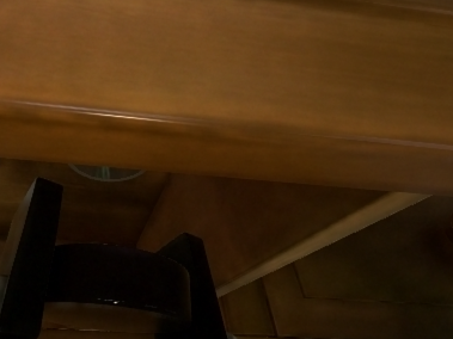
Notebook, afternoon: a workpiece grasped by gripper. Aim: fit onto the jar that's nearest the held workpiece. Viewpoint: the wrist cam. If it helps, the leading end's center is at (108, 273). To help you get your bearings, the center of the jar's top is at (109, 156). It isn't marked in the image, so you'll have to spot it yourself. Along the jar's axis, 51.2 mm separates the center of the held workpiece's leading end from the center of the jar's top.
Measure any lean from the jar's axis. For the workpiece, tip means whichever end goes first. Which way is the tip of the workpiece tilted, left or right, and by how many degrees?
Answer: Right, 3.5 degrees
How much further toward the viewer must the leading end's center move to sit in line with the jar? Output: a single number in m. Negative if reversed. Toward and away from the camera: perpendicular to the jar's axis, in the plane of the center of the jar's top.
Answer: -0.011
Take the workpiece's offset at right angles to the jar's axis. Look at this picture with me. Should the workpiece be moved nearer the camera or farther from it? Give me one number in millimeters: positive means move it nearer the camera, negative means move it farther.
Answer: -11 mm
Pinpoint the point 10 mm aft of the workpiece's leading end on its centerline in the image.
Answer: (104, 311)
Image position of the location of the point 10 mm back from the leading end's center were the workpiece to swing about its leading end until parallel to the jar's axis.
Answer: (107, 312)
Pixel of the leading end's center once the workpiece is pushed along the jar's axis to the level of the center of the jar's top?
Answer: (114, 139)
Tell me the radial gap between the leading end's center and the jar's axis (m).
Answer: 0.011
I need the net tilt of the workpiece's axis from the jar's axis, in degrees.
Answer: 3.5
